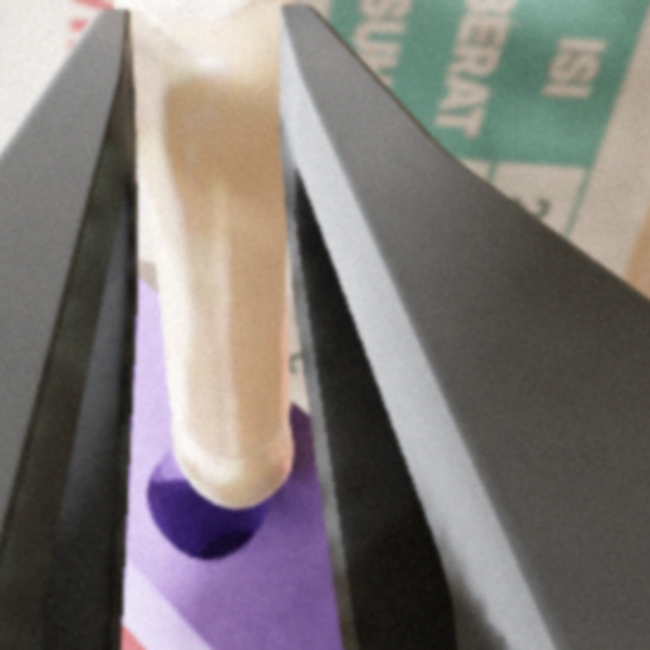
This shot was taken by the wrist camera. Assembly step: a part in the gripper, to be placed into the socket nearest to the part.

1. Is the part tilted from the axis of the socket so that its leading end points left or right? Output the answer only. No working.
Left
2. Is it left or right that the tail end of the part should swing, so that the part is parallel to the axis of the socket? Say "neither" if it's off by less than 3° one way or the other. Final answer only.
Left
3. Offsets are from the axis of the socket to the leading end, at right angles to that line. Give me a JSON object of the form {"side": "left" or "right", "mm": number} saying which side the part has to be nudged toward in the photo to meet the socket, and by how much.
{"side": "left", "mm": 4.5}
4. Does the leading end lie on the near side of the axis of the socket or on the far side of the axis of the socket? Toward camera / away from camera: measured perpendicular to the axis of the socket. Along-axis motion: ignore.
Far side
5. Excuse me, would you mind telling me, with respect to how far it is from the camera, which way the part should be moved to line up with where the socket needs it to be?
Nearer the camera
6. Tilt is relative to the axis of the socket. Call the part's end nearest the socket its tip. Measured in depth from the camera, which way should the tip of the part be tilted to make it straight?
Toward the camera
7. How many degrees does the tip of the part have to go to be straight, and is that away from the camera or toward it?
2°, toward the camera
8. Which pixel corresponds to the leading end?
(232, 450)
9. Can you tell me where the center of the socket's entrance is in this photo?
(208, 493)
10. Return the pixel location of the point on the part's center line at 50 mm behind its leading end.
(213, 161)
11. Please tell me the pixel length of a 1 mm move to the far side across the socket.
8.0
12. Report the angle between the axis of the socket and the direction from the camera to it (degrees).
32°
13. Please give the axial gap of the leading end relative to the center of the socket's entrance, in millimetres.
1.5 mm
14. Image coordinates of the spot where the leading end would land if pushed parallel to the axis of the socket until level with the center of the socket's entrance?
(234, 457)
